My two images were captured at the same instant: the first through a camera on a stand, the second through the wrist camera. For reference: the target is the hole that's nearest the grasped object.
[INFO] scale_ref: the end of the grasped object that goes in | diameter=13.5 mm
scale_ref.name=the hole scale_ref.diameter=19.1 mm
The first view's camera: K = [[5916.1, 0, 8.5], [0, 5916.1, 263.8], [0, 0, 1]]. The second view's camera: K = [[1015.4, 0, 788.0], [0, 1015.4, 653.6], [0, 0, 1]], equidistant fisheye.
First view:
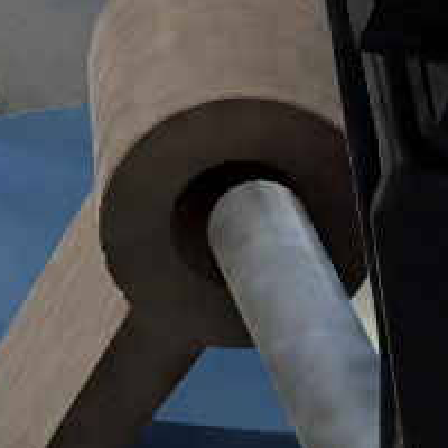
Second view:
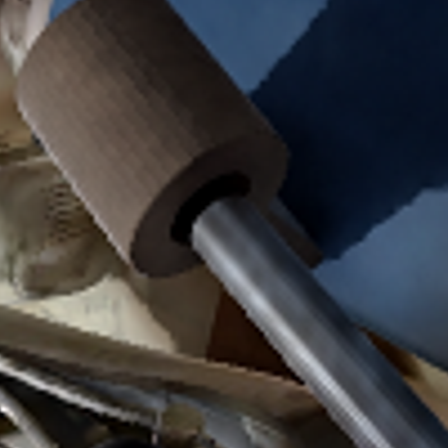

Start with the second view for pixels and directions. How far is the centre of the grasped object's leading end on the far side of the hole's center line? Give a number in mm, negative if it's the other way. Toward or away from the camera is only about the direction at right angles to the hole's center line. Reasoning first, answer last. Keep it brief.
The second view: leading end at [218, 219], hole at [210, 208]
The first view: leading end at [255, 225], hole at [240, 224]
Let g be the gap along the axis, d the offset away from the second view's camera, and s the offset to the right in the second view
s ≈ -0.1 mm
In the second view it looks 2.8 mm out along the axis: 0.88 g + 0.48 d = 2.8
In the first view it looks 2.0 mm across the axis (right is positive): -0.75 d + 0.66 s = 2.0
Solving: g = 4.7 mm, d = -2.8 mm
Answer: -2.8
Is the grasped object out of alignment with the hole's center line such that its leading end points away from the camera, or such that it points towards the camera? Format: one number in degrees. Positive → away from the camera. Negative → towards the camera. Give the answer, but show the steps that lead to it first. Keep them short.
If it were straight, the grasped object would be seen about 62° from end-on
It's seen about 53° from end-on
Its tail end leans 62 - 53 = 9° towards the camera, so its leading end points away from the camera
Answer: 9
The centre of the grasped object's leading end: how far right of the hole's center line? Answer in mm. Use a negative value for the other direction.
-0.1
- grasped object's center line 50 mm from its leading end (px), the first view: [321, 362]
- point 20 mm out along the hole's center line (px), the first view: [248, 291]
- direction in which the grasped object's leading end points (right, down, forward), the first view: [-0.13, -0.35, 0.93]
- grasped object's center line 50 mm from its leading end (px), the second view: [363, 391]
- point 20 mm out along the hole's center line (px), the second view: [264, 277]
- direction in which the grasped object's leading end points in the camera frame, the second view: [-0.68, -0.73, -0.05]
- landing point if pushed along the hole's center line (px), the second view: [206, 204]
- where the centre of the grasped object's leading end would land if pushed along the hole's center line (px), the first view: [254, 210]
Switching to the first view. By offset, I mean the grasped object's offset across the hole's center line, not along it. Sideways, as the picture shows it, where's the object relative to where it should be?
Too far right
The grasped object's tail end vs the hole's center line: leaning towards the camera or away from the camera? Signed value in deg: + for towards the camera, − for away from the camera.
5
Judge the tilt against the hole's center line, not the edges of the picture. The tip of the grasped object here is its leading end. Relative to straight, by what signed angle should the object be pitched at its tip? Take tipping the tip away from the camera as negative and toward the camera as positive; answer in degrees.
+5°
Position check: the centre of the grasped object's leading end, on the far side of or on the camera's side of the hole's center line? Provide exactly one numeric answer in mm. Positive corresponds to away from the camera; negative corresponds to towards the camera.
-1.9
